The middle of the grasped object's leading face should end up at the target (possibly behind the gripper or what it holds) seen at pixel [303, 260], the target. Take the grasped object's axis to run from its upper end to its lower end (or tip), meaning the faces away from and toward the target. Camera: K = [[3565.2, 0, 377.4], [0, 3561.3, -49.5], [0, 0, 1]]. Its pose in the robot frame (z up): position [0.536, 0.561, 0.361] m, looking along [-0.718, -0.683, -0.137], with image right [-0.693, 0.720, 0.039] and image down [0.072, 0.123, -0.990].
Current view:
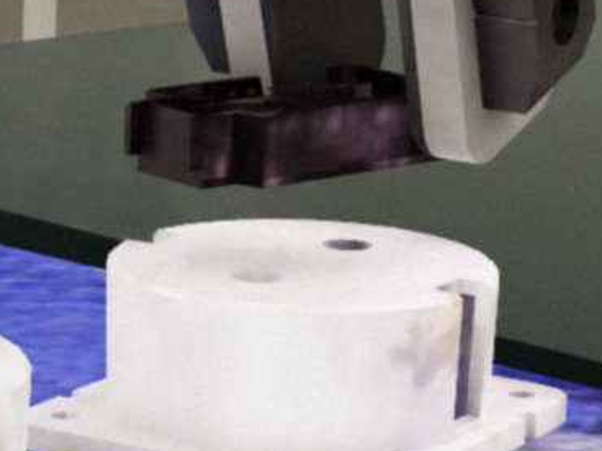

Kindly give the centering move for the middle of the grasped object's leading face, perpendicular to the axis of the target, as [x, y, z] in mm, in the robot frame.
[-3.2, -0.5, 0.0]
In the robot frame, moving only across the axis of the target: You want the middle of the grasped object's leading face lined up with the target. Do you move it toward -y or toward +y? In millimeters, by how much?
0 mm
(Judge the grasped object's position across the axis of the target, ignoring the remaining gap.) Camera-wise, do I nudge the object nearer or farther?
farther
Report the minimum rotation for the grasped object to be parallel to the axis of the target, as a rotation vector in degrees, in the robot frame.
[0, -1, 0]
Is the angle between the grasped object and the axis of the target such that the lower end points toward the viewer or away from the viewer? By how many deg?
Away, 0.7°
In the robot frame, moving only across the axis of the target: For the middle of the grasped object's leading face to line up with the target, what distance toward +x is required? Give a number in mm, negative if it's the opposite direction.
-3
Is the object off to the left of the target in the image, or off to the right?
It's off to the left.
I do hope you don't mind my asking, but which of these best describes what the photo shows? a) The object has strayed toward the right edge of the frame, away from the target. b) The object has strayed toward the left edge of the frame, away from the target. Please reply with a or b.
b
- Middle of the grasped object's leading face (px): [289, 160]
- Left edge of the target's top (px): [105, 253]
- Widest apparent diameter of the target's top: 392 px
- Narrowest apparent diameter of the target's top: 88 px
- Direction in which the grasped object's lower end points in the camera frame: [-0.04, 0.99, 0.15]
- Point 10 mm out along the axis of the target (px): [306, 167]
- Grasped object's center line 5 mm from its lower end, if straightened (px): [290, 113]
